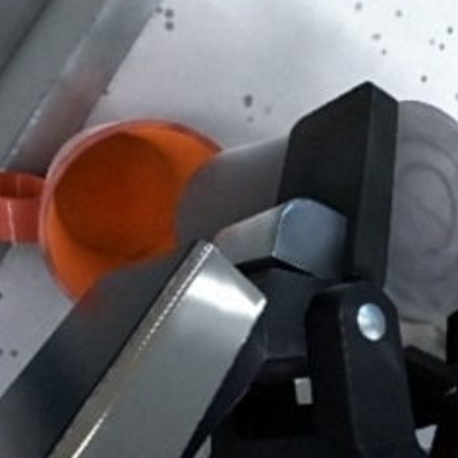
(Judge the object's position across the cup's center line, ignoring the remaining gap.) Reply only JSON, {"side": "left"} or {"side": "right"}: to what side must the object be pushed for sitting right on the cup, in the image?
{"side": "left"}
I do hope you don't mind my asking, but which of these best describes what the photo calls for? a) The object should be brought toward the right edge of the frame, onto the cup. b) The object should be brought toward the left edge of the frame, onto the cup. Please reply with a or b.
b
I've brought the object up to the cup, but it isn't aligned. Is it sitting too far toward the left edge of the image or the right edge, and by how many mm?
The right edge, 22 mm
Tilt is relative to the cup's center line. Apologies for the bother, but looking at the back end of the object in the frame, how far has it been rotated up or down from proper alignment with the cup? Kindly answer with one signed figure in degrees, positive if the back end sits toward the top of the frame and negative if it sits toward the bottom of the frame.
+16°
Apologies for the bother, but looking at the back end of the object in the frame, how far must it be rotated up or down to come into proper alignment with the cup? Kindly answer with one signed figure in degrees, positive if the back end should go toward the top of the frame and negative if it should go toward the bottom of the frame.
-16°
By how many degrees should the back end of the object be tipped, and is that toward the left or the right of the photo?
10°, toward the left.
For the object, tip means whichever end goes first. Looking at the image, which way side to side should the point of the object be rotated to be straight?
Right
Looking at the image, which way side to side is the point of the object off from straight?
Left
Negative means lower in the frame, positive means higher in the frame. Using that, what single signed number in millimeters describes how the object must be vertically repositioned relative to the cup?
-1 mm
